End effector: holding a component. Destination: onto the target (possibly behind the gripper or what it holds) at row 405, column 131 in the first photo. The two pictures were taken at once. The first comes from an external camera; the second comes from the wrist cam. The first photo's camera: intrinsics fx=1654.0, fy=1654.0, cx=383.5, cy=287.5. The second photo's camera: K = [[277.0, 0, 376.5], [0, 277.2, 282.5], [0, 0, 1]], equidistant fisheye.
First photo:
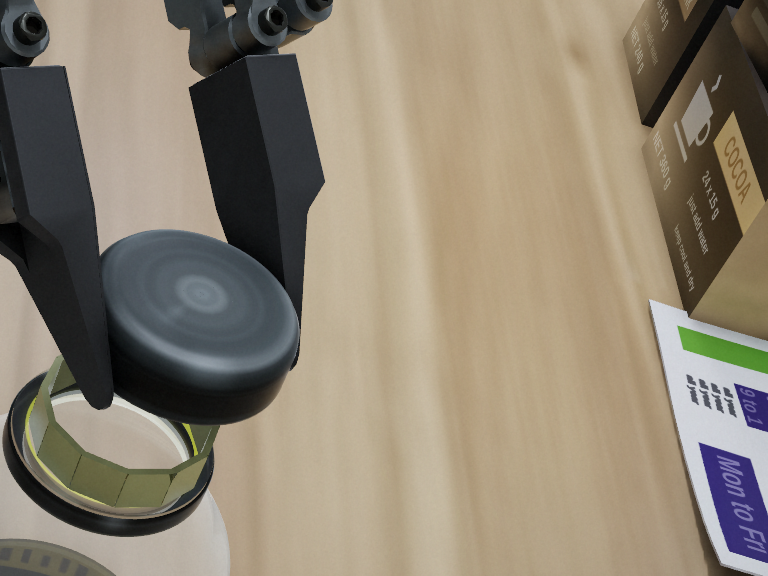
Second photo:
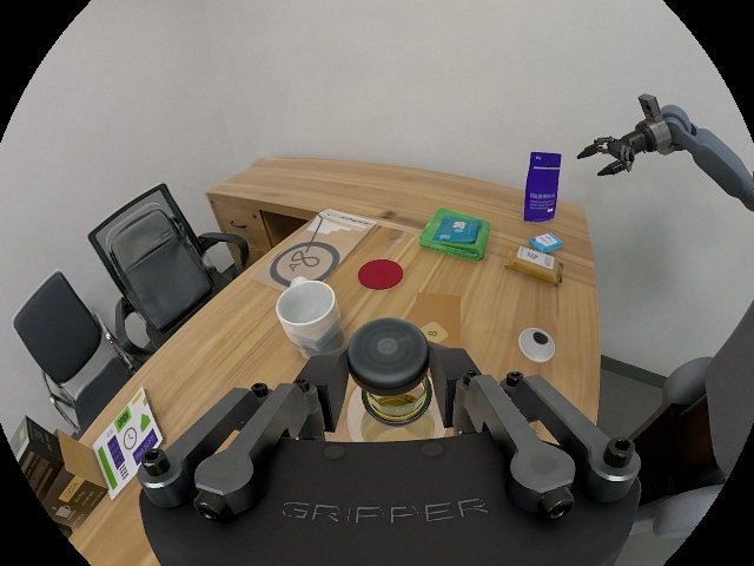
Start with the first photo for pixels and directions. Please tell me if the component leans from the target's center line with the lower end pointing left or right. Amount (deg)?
1 degree left
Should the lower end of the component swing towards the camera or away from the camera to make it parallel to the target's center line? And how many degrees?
0 degrees
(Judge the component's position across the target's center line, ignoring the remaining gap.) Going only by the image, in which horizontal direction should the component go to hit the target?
Leftward
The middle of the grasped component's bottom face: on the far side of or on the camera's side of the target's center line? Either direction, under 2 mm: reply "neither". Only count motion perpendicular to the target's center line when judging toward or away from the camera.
neither
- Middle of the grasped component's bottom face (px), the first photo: [179, 345]
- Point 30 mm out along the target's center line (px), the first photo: [176, 293]
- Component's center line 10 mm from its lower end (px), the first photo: [196, 307]
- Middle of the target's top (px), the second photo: [396, 380]
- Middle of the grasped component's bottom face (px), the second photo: [388, 360]
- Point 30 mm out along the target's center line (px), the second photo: [395, 350]
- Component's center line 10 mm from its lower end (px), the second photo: [387, 349]
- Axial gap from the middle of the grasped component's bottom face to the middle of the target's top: 17.7 mm
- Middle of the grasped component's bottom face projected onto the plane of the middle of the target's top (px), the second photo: [389, 377]
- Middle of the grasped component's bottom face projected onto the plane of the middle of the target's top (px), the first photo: [153, 409]
